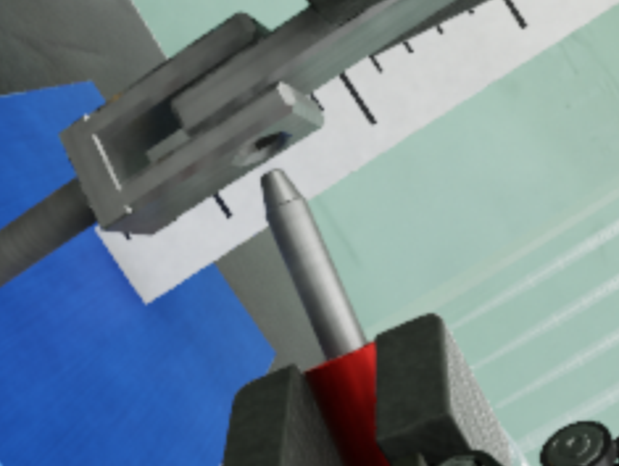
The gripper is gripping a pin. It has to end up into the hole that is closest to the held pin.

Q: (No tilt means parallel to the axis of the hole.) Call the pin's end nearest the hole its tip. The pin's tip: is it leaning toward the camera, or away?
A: toward

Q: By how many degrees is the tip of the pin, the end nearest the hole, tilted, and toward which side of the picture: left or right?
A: 4° to the right

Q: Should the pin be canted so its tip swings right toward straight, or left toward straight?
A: Left

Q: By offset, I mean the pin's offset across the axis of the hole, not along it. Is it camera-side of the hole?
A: No.

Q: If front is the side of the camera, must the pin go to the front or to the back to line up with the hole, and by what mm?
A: To the front, 2.5 mm.

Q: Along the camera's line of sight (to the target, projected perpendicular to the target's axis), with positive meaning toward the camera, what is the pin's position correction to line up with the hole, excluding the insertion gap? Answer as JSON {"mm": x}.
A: {"mm": 2.5}
